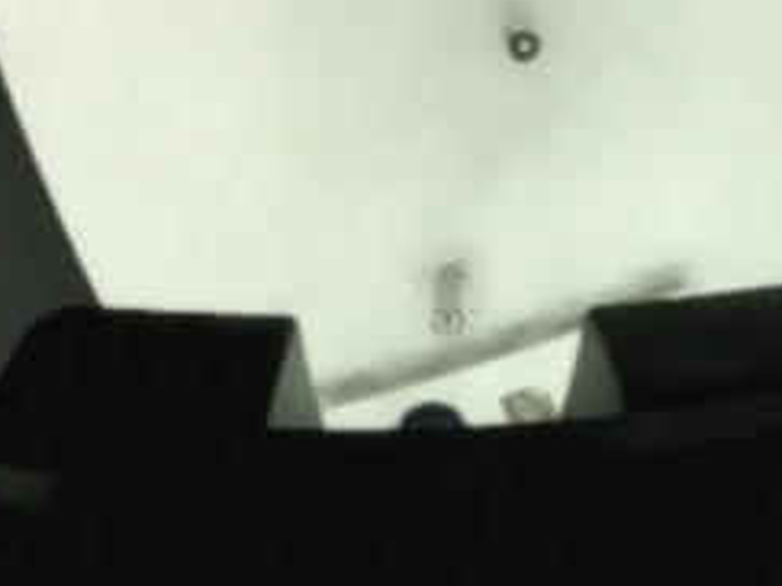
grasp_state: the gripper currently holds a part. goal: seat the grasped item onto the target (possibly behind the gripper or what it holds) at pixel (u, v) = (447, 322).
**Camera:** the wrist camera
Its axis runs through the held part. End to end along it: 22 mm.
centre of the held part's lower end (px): (431, 426)
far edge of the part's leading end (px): (433, 451)
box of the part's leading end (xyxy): [398, 400, 465, 451]
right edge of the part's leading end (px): (465, 424)
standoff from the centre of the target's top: 45.6 mm
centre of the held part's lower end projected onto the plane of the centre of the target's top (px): (428, 330)
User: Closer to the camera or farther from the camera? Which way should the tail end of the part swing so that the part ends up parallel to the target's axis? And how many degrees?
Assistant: Can't tell exactly from this view: probably between 18° closer and 14° farther. I'd look again from closer, or from another side.
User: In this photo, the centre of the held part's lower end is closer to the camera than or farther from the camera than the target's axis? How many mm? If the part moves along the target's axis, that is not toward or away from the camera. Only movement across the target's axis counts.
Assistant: 1.8 mm farther
